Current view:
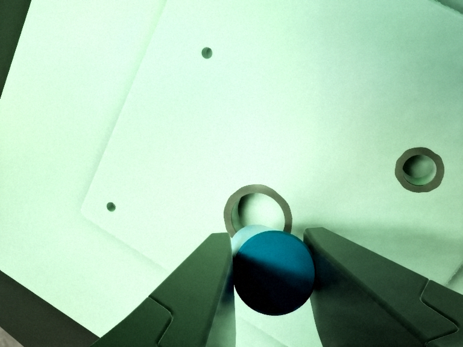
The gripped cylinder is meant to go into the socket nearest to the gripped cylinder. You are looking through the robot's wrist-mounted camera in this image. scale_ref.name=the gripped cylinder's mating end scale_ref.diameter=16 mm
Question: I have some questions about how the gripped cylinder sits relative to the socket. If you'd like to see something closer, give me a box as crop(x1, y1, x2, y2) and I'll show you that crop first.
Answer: crop(110, 107, 350, 347)
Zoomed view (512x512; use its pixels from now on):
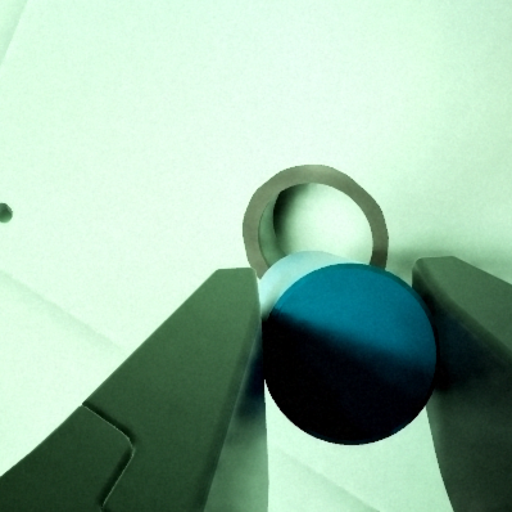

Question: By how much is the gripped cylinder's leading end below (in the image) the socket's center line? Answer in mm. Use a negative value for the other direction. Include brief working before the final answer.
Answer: Leading end at (312, 310), socket at (314, 240)
Gap along the axis ≈ 12.3 mm
Pushed straight in, it lands at (332, 278)
Its miss has a component of 35.9 px toward the bottom of the picture
Scale that way ≈ 6.52 px/mm
Offset = 35.9 / 6.52 = 5.5 mm
Final answer: 5.5

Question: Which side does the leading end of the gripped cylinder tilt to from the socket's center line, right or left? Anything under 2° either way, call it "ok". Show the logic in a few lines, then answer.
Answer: Leading end at (312, 310)
30 mm back along its center line: (331, 331)
If it were straight, that would be at (244, 414)
The difference has a component of 79.5 px right
At about 9.07 px/mm, that's 79.5 / 9.07 = 8.8 mm
Its tail end leans asin(8.8 / 30) = 17° that way, so its leading end points left
Final answer: Left

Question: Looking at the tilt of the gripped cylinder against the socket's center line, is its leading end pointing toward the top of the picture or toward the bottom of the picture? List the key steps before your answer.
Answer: Leading end at (312, 310)
30 mm back along its center line: (331, 331)
If it were straight, that would be at (244, 414)
The difference has a component of 82.5 px toward the top of the picture
At about 8.58 px/mm, that's 82.5 / 8.58 = 9.6 mm
Its tail end leans asin(9.6 / 30) = 19° that way, so its leading end points toward the bottom of the picture
Final answer: Down

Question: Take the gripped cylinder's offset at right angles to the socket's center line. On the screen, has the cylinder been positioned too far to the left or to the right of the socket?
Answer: It has been positioned too far to the right.

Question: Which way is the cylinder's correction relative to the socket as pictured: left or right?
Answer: Left

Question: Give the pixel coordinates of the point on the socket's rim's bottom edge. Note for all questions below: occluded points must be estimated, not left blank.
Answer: (313, 296)

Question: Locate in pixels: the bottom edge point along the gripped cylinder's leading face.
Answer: (312, 370)

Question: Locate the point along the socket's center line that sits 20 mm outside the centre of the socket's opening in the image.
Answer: (276, 289)

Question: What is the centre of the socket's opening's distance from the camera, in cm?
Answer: 15.5 cm

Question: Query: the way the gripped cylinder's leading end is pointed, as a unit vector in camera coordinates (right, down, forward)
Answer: [-0.02, 0.08, 1.00]

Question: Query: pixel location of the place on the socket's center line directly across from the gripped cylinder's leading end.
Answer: (292, 269)

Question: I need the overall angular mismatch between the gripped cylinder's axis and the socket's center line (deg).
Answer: 26
